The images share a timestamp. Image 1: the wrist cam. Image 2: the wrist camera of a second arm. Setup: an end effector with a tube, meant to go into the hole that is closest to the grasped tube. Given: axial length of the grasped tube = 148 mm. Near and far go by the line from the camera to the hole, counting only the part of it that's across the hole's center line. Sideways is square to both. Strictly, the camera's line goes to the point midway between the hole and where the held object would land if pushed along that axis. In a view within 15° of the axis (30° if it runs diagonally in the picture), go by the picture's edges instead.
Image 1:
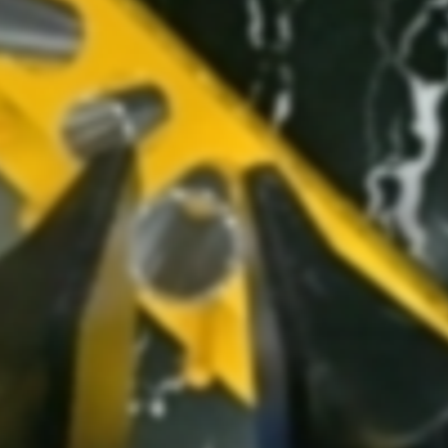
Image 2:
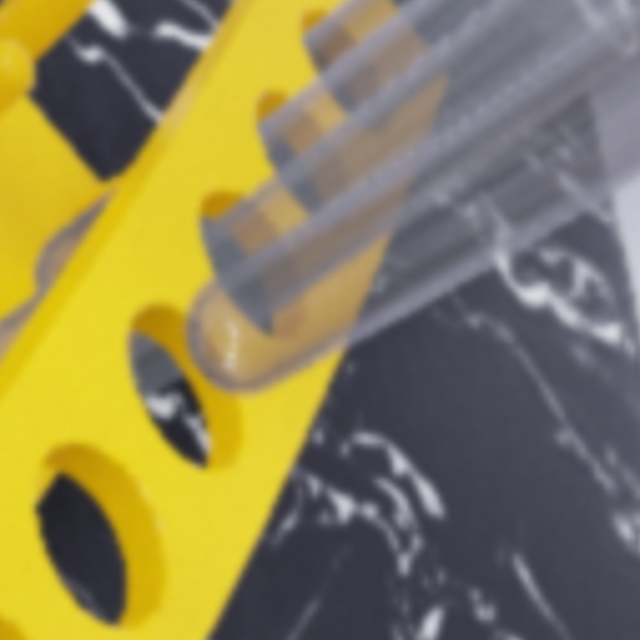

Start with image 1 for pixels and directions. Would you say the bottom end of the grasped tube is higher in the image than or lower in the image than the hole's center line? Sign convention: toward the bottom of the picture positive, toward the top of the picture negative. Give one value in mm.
-1
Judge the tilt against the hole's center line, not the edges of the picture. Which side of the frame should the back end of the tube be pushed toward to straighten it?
Left
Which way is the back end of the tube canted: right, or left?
It's canted right.
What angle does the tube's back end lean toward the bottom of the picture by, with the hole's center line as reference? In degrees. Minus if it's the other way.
-4
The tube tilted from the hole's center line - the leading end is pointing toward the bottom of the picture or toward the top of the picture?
Down
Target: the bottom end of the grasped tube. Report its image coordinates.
(203, 191)
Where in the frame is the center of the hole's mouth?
(216, 195)
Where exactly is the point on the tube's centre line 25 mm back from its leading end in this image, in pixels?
(201, 196)
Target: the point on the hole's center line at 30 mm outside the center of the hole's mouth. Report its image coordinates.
(212, 211)
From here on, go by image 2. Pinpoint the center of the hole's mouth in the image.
(188, 385)
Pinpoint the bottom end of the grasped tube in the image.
(199, 356)
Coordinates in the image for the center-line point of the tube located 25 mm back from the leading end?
(346, 271)
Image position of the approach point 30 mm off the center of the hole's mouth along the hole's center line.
(356, 272)
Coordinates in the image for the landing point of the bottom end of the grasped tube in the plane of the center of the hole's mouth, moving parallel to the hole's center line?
(190, 362)
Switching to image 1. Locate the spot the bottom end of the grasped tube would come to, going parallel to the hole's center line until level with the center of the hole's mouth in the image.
(203, 190)
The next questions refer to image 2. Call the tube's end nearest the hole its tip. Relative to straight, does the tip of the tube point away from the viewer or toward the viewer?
toward
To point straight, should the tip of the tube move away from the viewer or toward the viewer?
away
